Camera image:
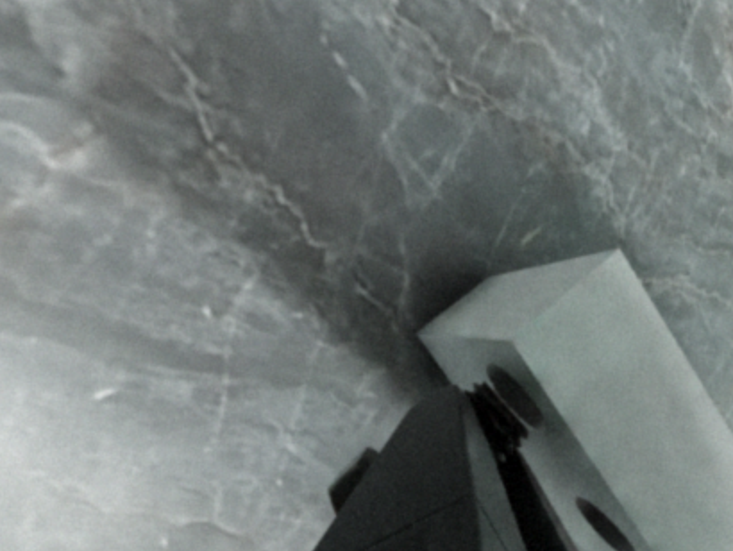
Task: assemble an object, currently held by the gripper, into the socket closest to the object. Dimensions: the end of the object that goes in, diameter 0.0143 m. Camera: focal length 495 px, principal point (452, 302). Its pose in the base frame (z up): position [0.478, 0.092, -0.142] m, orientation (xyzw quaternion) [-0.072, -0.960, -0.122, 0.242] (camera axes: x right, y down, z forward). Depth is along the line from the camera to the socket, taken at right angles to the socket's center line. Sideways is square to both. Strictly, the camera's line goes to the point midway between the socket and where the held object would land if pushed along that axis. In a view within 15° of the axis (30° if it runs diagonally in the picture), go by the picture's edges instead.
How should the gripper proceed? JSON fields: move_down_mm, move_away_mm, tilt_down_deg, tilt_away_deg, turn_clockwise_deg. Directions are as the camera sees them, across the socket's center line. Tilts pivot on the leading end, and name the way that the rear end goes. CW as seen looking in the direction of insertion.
{"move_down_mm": -0.4, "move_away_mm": 2.3, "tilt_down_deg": 0, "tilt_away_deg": -15, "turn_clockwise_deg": 0}

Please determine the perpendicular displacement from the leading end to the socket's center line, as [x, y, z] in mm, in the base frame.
[-0.5, 1.0, -2.0]

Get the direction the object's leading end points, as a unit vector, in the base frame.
[-0.80, -0.56, 0.19]

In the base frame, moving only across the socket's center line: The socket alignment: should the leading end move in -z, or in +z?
-z

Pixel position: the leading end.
(507, 406)

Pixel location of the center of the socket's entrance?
(514, 396)

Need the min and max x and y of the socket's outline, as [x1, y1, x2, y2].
[486, 363, 545, 430]

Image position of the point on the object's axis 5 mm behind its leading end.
(486, 424)

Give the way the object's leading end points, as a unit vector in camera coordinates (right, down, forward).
[0.75, -0.66, 0.04]

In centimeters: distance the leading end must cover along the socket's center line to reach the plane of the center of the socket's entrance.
0.3 cm

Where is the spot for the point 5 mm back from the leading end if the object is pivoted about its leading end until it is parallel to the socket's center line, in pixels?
(487, 424)

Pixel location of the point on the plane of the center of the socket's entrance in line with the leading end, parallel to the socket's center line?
(518, 396)
